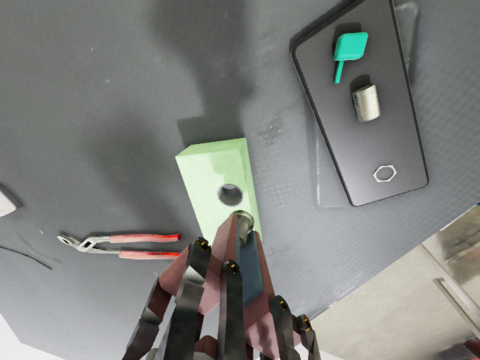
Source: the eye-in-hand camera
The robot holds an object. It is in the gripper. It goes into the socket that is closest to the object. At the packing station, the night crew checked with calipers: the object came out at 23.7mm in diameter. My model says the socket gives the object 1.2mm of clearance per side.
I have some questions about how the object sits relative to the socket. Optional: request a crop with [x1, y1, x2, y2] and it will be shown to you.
[190, 160, 290, 260]
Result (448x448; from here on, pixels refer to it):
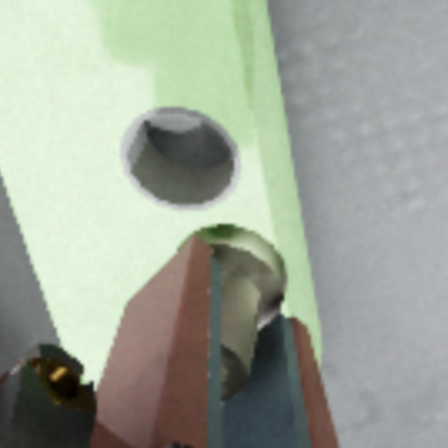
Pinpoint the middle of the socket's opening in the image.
(179, 160)
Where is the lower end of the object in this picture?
(230, 270)
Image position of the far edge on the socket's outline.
(167, 203)
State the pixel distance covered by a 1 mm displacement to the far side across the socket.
3.4
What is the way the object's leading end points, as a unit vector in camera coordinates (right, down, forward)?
[0.19, -0.46, 0.87]
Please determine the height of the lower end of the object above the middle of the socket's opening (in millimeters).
29 mm
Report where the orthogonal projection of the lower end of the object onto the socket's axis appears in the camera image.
(149, 235)
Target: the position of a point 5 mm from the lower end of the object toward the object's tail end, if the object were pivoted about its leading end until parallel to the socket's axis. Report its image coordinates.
(226, 286)
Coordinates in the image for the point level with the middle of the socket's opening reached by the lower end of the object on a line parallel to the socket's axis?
(250, 191)
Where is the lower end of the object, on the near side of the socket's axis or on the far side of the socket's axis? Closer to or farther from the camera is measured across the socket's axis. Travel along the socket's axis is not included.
Far side
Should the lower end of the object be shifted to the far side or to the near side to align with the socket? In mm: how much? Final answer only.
Near side, 2 mm
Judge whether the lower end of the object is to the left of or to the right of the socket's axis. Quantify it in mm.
Right, 18 mm
